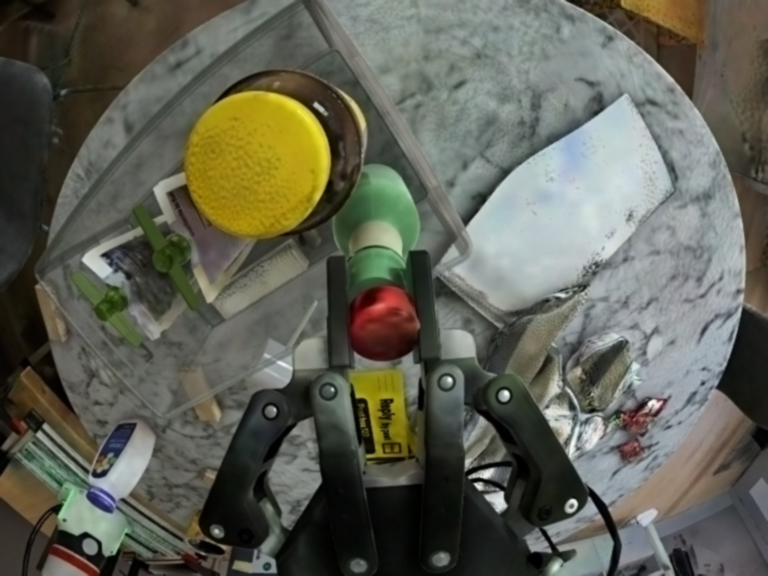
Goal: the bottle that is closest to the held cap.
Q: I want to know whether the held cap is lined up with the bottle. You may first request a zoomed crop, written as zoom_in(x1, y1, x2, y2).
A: zoom_in(330, 230, 450, 350)
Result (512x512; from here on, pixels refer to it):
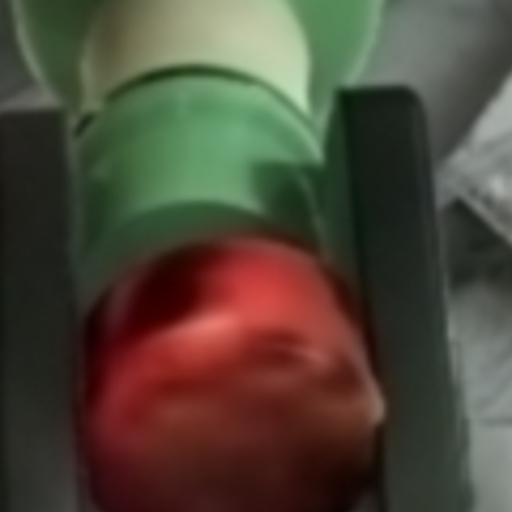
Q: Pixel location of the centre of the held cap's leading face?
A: (224, 351)
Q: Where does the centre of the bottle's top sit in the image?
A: (197, 318)
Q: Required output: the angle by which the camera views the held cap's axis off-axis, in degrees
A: 41
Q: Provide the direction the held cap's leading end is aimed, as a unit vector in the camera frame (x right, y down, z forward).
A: [-0.04, -0.61, 0.79]
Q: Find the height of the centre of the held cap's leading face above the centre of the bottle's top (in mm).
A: 2.8
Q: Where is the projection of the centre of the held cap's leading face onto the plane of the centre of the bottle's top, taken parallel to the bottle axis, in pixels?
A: (223, 334)
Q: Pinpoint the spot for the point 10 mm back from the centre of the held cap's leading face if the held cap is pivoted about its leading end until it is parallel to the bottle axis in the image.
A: (227, 419)
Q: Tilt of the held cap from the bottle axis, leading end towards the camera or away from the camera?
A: towards
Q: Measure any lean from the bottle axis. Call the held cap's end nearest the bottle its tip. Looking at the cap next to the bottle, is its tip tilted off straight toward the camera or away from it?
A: Its tip is tilted off toward the camera.
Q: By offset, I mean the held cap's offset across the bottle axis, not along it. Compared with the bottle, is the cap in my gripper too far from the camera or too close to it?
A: It's too far from the camera.
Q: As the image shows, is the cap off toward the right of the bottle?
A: Yes
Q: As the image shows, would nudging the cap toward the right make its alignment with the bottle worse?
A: Yes
